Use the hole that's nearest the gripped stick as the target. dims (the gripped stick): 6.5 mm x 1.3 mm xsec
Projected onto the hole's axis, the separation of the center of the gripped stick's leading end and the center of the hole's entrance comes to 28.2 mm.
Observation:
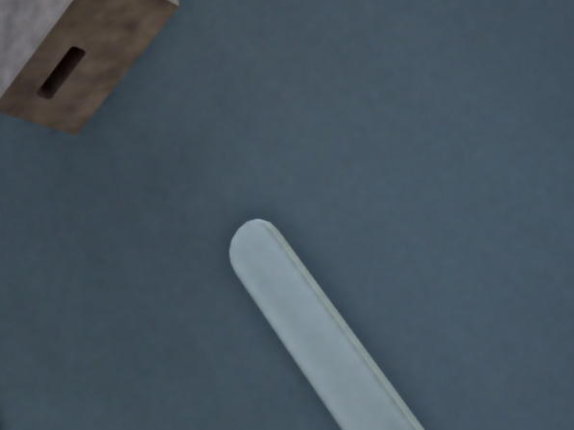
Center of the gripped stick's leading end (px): [240, 229]
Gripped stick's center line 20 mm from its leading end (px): [352, 387]
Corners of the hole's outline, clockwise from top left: [72, 45], [87, 51], [50, 100], [34, 94]
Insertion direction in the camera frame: [-0.52, -0.72, 0.47]
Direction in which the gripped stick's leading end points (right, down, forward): [-0.53, -0.72, 0.45]
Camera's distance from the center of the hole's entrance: 10.0 cm
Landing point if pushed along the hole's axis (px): [121, 57]
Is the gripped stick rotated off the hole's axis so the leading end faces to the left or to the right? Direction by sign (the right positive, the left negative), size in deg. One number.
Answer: -0.3
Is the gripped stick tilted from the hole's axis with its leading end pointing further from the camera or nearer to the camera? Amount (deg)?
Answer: Nearer, 1.0°
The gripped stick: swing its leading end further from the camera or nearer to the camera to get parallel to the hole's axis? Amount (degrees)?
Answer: Further, 1.0°
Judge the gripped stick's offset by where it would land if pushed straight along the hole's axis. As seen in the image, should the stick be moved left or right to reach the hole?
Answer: Left
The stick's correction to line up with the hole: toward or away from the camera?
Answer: Toward
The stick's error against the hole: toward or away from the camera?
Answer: Away
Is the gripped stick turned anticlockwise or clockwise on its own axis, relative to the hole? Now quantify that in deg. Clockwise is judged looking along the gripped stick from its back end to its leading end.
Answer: Anticlockwise, 7.7°
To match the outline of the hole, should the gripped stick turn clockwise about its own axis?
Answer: Yes
